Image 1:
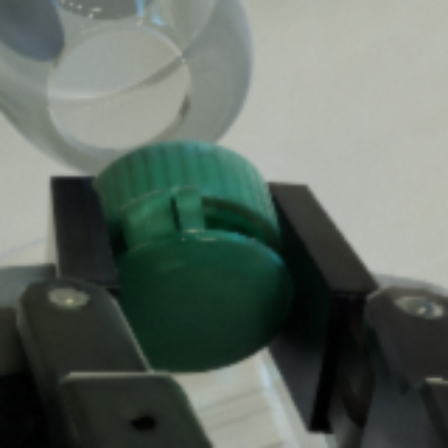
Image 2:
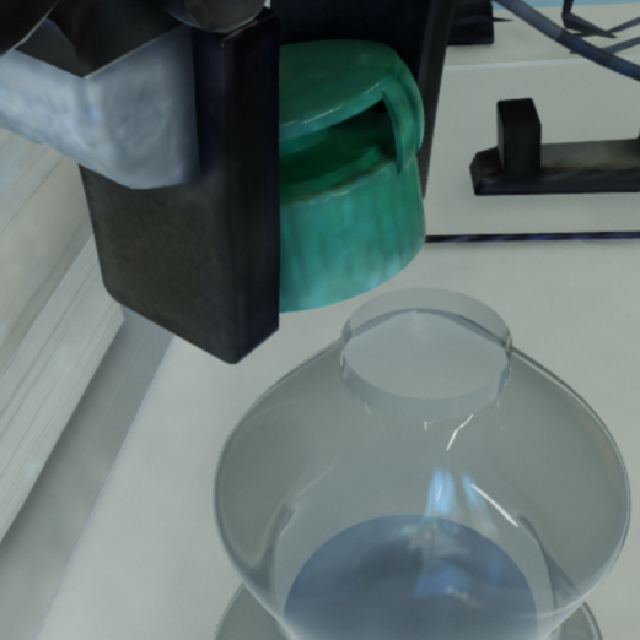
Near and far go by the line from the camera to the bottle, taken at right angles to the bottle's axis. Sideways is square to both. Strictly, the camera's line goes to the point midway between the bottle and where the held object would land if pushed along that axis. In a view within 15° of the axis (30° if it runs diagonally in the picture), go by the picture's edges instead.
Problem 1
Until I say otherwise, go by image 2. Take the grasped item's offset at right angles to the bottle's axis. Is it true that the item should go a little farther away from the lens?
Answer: No
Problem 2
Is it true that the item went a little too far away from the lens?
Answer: Yes
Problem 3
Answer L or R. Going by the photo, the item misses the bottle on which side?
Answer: L
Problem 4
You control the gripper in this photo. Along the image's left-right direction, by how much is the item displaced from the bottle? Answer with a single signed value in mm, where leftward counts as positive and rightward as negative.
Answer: +15.4 mm
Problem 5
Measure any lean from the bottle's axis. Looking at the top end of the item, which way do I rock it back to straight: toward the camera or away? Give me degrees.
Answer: Toward the camera, 6°
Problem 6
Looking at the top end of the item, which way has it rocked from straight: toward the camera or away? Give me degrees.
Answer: Away from the camera, 6°
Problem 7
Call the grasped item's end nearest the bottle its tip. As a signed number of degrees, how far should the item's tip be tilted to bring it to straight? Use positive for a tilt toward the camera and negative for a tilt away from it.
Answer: -6°
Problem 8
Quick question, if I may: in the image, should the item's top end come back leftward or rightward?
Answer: It should come back 9° rightward.
